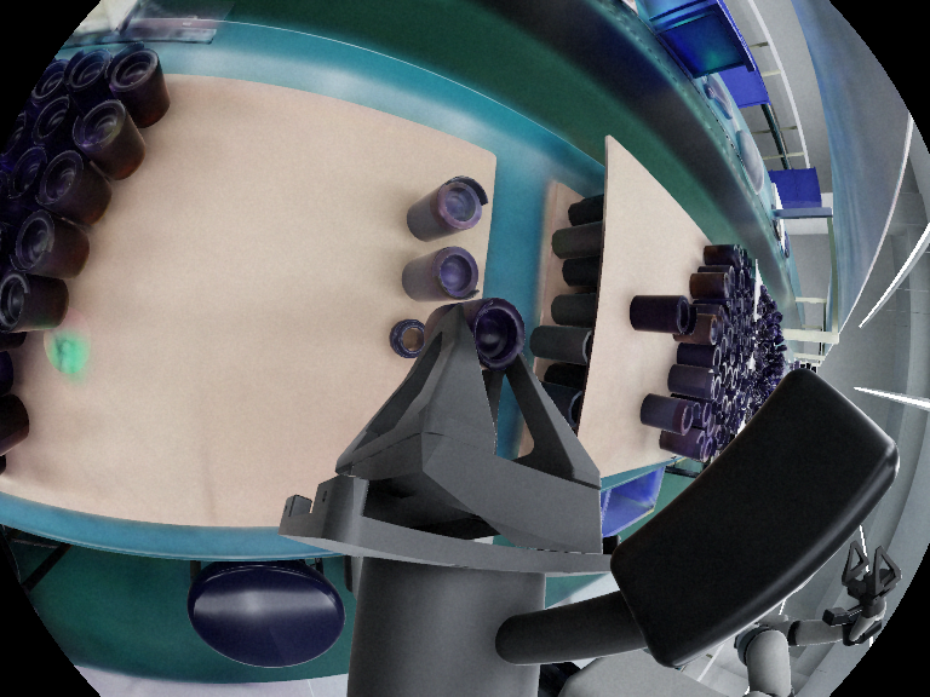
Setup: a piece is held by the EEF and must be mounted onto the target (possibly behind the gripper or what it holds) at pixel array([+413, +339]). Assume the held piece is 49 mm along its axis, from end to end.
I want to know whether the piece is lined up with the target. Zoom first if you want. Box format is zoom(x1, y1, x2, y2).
zoom(380, 230, 580, 430)
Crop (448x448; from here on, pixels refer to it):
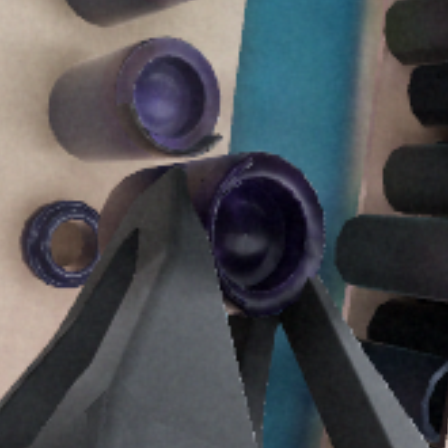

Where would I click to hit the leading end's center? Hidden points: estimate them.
[158, 233]

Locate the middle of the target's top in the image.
[74, 245]

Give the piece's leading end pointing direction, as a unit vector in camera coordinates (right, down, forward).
[-0.47, -0.04, 0.88]

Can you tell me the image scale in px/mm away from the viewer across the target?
3.3

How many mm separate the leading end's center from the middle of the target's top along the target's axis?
41.1 mm

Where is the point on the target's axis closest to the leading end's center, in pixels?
[147, 257]

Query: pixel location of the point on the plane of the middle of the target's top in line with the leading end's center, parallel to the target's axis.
[83, 225]

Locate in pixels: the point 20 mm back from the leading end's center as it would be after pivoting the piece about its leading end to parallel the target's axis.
[206, 238]

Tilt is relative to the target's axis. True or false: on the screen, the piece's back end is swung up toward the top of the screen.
True

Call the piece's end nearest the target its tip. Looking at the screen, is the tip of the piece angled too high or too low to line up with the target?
Too low

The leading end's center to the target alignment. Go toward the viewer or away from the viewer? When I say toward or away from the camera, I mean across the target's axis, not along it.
Toward

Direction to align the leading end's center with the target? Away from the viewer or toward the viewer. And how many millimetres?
Toward, 1.8 mm

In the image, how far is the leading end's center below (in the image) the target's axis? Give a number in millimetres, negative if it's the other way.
-5.8

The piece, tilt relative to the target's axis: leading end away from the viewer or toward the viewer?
Away
